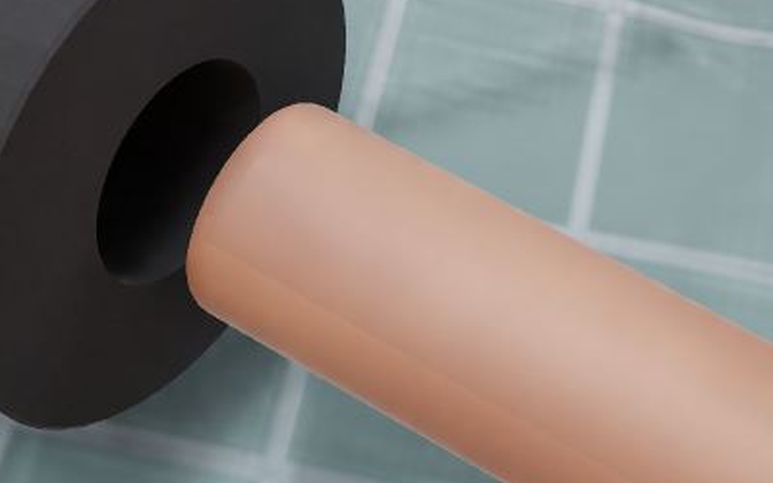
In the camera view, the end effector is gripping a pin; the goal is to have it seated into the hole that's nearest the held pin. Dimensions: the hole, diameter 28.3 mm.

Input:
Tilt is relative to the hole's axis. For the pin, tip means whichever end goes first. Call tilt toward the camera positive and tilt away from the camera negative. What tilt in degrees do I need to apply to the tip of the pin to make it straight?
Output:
-9°

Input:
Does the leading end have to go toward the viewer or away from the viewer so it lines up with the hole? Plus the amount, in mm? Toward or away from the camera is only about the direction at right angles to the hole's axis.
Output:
0.2 mm toward

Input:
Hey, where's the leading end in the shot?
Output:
(243, 195)

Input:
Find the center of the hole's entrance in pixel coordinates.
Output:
(183, 172)

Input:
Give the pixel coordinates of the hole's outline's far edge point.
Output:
(236, 198)

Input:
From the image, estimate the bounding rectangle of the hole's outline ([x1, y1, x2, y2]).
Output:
[97, 58, 260, 284]

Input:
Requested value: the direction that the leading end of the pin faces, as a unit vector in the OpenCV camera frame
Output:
[-0.87, -0.43, 0.24]

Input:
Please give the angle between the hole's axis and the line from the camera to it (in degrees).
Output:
59

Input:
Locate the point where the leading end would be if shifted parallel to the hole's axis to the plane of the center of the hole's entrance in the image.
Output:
(187, 167)

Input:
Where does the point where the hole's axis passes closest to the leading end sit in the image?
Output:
(239, 200)
